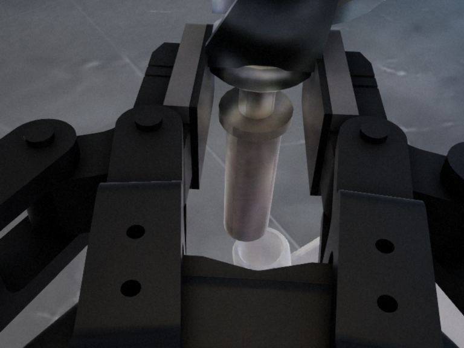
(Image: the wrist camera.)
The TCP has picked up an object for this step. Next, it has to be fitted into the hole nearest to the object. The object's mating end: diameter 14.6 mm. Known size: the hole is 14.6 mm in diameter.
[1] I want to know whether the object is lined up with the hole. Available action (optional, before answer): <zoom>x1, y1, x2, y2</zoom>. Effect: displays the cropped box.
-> <zoom>160, 70, 360, 270</zoom>
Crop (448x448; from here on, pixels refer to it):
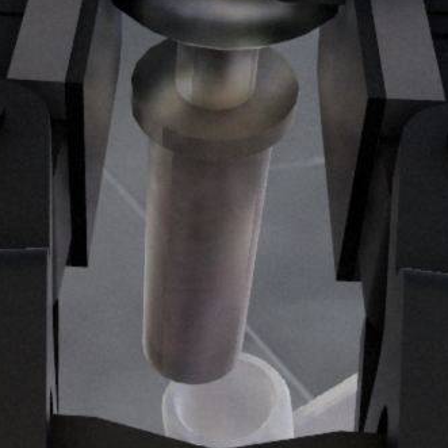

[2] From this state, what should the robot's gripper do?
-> Swing the object's upper end 9° to the left and 5° further from the camera, pivoting on its leading end. Shift the object 4 mm to the right and 1 mm further from the camera. Then slide it straight in.

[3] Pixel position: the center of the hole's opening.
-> [225, 397]

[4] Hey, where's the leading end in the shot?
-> [191, 352]

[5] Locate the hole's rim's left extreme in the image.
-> [176, 404]

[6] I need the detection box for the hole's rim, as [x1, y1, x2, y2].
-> [176, 359, 274, 438]

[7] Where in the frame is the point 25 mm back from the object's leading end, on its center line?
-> [204, 243]

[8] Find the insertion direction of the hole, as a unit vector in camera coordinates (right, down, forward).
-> [0.11, 0.71, 0.70]

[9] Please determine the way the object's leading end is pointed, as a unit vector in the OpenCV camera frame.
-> [-0.05, 0.65, 0.76]

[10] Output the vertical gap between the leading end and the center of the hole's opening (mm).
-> 13

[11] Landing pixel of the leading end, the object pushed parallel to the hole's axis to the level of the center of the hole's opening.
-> [199, 405]
